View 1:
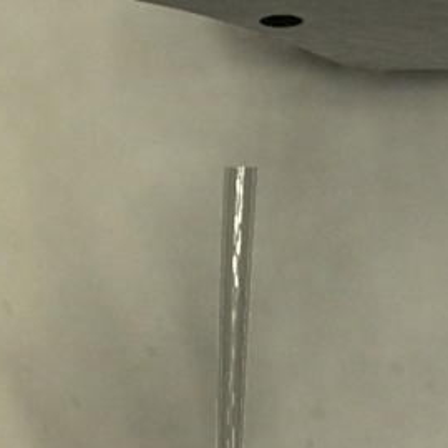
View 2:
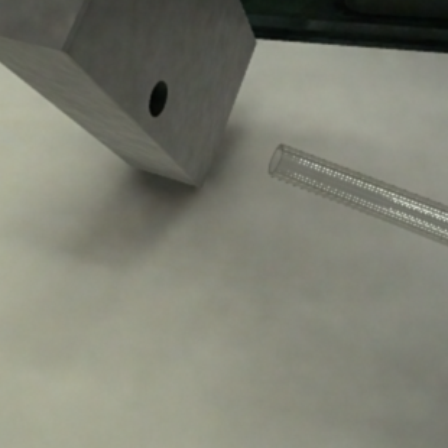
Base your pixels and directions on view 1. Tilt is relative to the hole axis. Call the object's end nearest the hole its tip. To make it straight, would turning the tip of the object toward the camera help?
No
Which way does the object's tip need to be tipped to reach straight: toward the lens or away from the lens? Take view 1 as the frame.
Away from the lens, by 3°.
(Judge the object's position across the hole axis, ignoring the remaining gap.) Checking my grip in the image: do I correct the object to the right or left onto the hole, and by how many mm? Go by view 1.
Right, 8 mm
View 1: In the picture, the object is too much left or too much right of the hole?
Too much left
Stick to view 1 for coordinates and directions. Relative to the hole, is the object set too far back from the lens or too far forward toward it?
Too far back from the lens, 1 mm.
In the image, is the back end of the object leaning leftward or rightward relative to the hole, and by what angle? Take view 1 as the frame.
Leftward, 5°
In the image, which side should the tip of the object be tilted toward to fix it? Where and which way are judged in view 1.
Left
